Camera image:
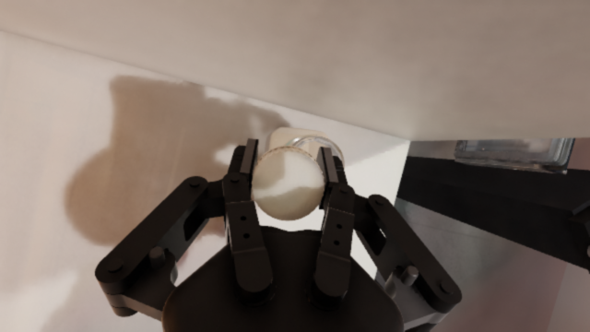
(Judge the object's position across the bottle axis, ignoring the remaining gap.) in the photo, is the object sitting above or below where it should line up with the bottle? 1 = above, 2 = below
2

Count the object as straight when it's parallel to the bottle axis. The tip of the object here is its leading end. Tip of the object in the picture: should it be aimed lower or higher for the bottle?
lower

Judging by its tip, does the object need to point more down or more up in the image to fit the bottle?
down

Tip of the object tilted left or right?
Right

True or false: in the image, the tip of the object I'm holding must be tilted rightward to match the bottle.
False

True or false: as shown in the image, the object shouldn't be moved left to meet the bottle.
True

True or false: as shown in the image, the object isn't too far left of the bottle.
False
